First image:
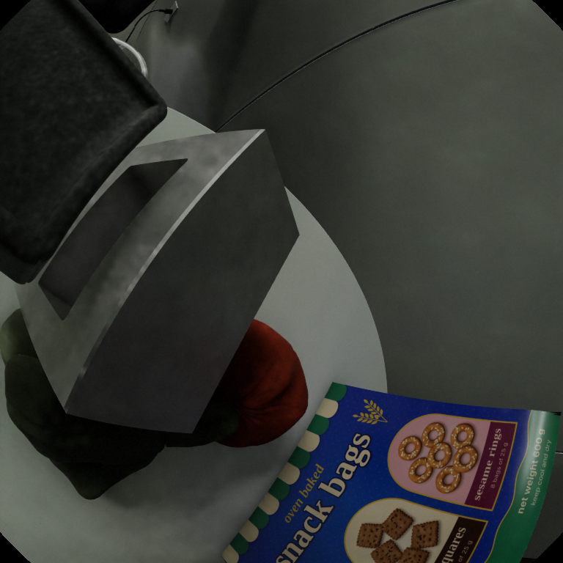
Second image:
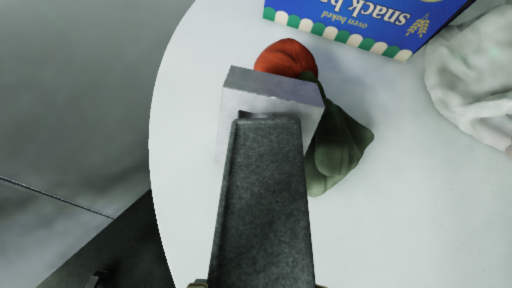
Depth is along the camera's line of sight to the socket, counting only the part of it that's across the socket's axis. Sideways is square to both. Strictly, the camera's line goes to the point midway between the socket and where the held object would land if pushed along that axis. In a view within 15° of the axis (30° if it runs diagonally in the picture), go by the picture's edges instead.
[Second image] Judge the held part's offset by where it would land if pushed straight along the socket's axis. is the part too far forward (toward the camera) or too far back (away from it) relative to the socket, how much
too far forward, 9.7 mm

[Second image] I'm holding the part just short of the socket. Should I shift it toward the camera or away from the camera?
I should shift it away from the camera.

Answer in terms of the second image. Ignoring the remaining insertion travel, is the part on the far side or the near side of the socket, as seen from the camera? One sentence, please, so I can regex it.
It is on the near side.

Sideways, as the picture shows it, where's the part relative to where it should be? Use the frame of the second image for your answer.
Too far right

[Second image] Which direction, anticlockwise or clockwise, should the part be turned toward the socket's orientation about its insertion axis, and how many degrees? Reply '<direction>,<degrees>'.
clockwise,16

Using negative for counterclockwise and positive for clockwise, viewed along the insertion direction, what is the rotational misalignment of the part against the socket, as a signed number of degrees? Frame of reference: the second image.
-16°

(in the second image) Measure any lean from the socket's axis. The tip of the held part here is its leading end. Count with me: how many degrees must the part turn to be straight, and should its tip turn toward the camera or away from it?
14 degrees, away from the camera.
